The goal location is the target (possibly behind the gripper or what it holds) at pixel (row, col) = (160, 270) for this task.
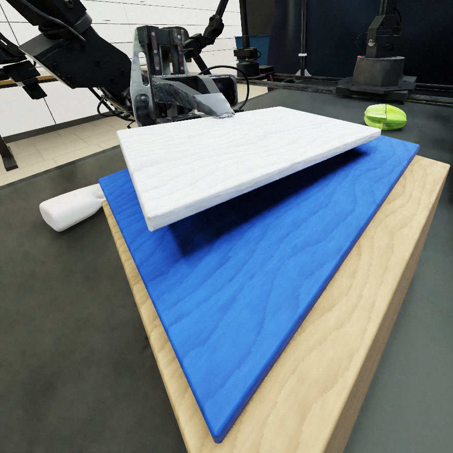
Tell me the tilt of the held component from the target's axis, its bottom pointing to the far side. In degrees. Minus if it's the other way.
-6

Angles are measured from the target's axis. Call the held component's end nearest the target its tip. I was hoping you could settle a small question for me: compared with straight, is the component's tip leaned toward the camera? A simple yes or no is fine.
Yes

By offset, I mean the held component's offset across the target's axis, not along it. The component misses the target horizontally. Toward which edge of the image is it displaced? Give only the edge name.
left

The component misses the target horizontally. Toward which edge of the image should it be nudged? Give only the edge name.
right

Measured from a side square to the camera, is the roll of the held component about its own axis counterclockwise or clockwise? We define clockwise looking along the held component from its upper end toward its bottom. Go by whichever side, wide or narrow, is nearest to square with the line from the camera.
Counterclockwise

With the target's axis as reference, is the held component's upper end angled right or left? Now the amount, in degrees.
3° right

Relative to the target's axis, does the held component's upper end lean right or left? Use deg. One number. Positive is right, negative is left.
3

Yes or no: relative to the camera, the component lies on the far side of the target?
Yes

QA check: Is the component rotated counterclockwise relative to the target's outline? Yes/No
No
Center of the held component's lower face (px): (251, 138)

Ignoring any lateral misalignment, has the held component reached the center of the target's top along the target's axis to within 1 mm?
No
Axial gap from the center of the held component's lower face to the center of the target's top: 14.7 mm
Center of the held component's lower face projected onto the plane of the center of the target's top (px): (253, 158)
